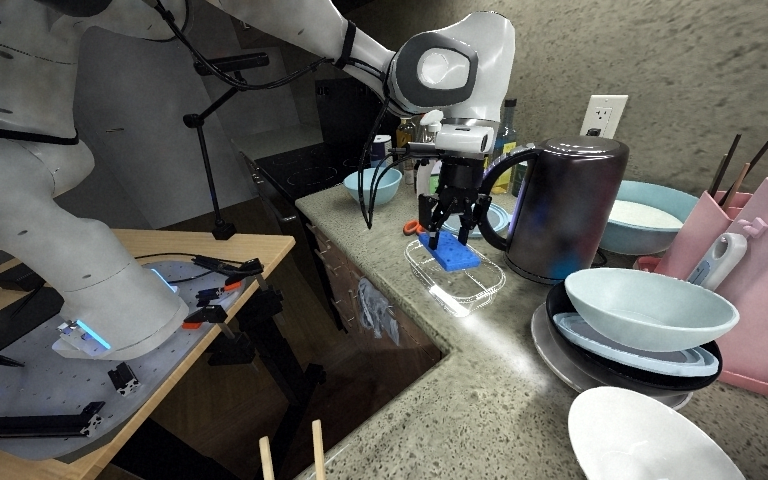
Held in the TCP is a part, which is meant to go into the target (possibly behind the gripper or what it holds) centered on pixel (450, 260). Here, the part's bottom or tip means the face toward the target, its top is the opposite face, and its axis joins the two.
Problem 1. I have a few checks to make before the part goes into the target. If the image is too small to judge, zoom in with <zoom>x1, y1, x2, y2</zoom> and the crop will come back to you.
<zoom>350, 160, 560, 370</zoom>
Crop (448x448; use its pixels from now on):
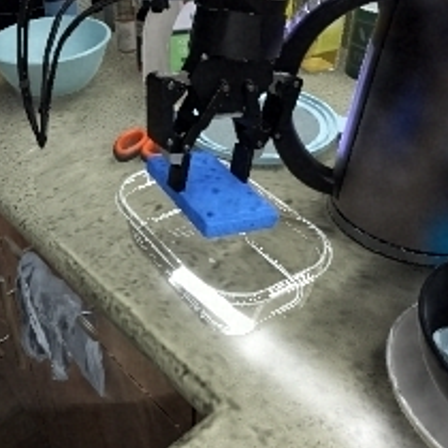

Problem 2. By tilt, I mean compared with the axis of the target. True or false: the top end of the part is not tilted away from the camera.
False

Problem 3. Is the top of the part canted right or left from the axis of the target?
right

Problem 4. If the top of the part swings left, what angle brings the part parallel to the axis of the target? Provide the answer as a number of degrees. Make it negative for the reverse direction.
10

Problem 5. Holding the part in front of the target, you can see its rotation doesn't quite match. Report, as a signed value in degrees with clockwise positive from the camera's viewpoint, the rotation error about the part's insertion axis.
+5 degrees

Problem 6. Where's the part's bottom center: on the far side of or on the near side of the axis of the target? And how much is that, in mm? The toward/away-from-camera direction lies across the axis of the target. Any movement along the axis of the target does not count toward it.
Hard to tell from this view: probably between 5.0 mm to the far side and 18.0 mm to the far side. A closer look or another angle would help.

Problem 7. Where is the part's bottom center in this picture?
(205, 196)

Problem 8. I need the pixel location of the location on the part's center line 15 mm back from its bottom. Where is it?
(209, 182)

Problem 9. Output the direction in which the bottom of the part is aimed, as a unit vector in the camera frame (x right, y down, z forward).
[-0.09, 0.86, 0.51]

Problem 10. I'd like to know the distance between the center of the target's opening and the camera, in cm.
51.3 cm

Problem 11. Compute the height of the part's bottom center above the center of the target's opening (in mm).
9.8 mm

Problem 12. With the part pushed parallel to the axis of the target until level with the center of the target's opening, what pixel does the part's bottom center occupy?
(205, 205)

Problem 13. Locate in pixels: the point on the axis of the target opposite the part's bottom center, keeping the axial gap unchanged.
(214, 205)
